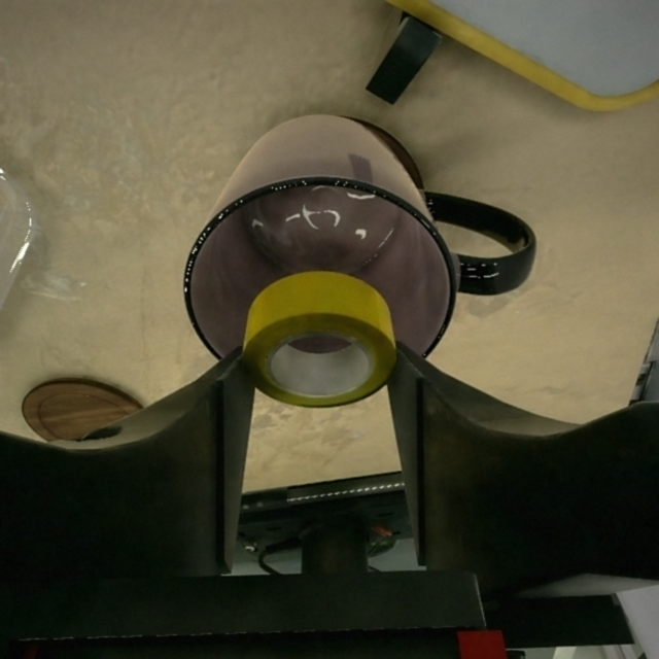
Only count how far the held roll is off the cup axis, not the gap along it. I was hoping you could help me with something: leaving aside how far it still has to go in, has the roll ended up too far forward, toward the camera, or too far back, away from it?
back
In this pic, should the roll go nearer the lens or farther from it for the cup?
Nearer
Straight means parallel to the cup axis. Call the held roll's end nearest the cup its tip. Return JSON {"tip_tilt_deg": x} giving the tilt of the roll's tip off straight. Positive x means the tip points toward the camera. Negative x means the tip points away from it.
{"tip_tilt_deg": 8}
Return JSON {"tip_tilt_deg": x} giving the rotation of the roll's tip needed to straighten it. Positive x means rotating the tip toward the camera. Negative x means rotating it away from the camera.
{"tip_tilt_deg": -8}
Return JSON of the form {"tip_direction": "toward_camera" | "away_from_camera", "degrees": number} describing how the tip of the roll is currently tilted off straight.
{"tip_direction": "toward_camera", "degrees": 8}
